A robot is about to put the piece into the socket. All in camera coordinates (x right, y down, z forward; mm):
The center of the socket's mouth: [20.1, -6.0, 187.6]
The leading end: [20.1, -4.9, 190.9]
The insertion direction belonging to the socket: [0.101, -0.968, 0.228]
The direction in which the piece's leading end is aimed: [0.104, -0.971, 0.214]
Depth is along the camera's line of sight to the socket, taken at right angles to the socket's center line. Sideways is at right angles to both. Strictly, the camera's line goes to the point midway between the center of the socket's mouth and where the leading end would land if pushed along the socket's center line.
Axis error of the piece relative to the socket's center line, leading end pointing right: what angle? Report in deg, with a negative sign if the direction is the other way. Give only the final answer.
0
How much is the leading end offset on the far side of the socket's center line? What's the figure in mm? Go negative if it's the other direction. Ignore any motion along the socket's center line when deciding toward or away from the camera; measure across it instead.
3.4
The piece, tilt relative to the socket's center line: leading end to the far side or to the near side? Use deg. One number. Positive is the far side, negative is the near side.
-1
